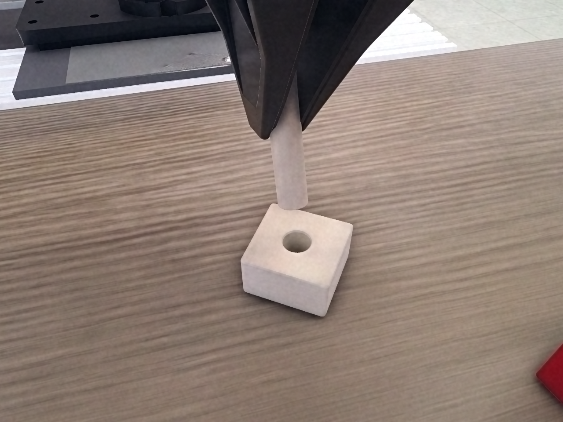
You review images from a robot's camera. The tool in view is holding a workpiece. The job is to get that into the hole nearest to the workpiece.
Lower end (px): (293, 204)
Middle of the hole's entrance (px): (296, 240)
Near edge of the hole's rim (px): (296, 251)
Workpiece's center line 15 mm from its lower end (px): (288, 156)
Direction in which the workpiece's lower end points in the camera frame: [0.10, 0.89, 0.44]
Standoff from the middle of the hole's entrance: 17 mm
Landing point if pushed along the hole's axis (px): (291, 242)

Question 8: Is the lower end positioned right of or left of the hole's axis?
Left

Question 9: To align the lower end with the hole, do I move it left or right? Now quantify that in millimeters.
2 mm right

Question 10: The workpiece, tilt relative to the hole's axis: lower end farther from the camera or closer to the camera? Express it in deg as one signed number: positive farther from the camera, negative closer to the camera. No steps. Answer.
-17.5

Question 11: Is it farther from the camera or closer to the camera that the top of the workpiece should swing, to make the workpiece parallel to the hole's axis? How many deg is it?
17.5 degrees closer

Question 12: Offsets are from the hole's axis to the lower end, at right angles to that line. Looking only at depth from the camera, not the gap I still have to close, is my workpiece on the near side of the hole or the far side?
It's on the near side.

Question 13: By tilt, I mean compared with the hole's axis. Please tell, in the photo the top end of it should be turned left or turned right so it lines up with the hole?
right

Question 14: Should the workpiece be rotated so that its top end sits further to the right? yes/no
yes
